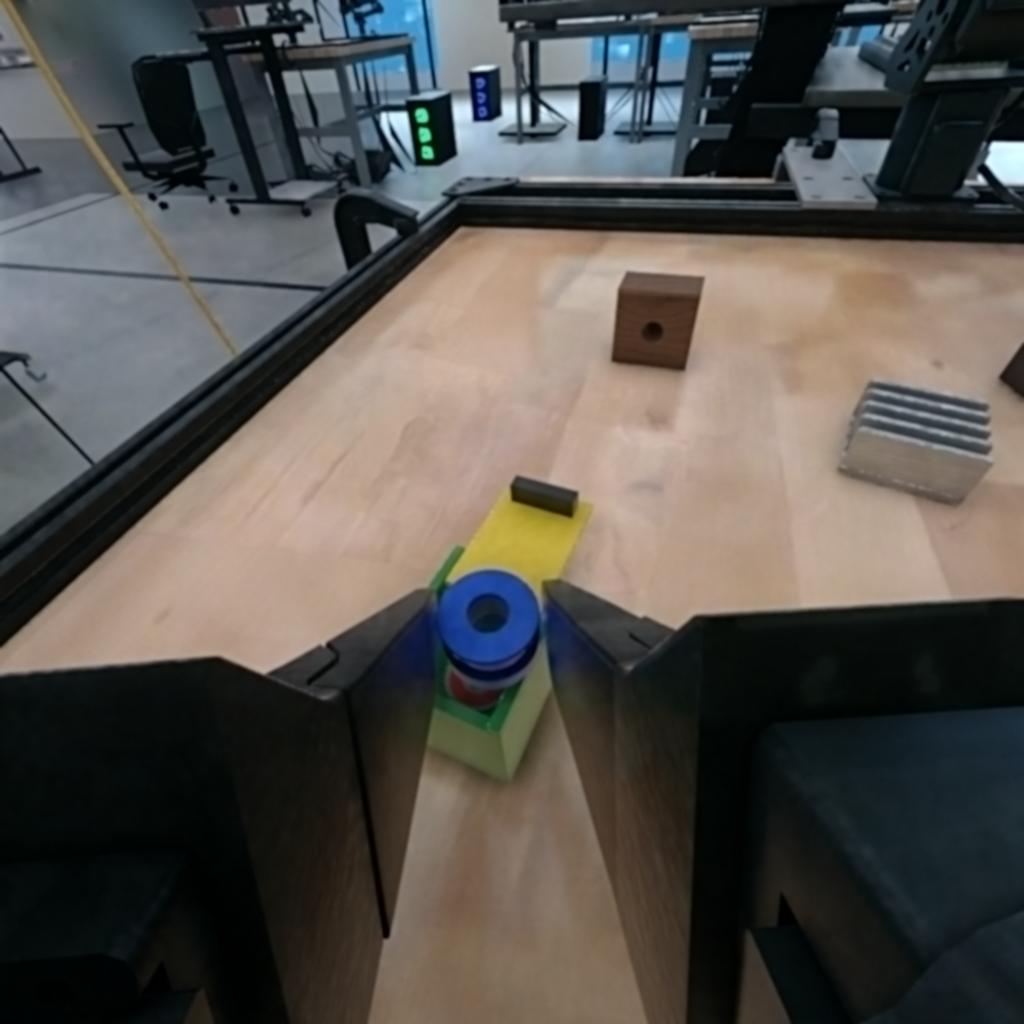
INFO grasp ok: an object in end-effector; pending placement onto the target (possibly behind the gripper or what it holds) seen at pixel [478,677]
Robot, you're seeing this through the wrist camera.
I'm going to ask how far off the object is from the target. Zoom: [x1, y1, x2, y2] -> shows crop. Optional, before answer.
[340, 540, 660, 860]
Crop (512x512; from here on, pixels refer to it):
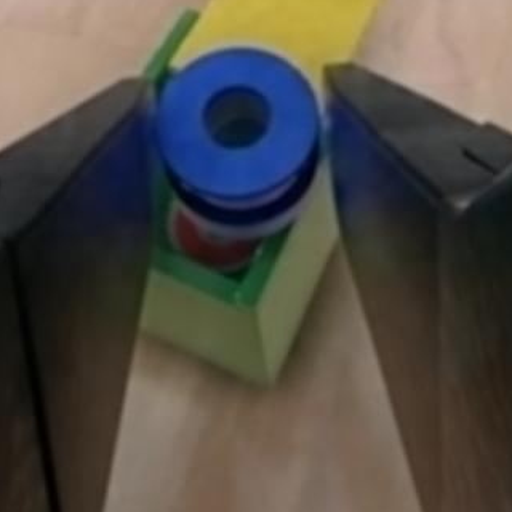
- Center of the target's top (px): (222, 219)
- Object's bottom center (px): (244, 164)
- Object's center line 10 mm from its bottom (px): (239, 131)
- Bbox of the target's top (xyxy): [165, 168, 278, 275]
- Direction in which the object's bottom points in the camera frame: [0.04, 0.62, 0.79]
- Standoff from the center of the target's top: 31.3 mm
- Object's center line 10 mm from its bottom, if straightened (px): (237, 123)
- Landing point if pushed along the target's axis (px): (260, 264)

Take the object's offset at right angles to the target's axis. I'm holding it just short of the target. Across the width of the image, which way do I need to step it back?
To the left.

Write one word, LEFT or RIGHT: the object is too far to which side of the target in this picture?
RIGHT

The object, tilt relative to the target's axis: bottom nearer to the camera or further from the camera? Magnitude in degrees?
6.5° further

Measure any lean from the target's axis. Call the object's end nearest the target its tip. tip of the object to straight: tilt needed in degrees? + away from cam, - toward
-6.5°

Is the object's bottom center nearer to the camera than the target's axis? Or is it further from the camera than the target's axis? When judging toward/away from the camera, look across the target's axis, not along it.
Nearer

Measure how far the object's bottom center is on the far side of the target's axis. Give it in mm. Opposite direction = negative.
-9.0
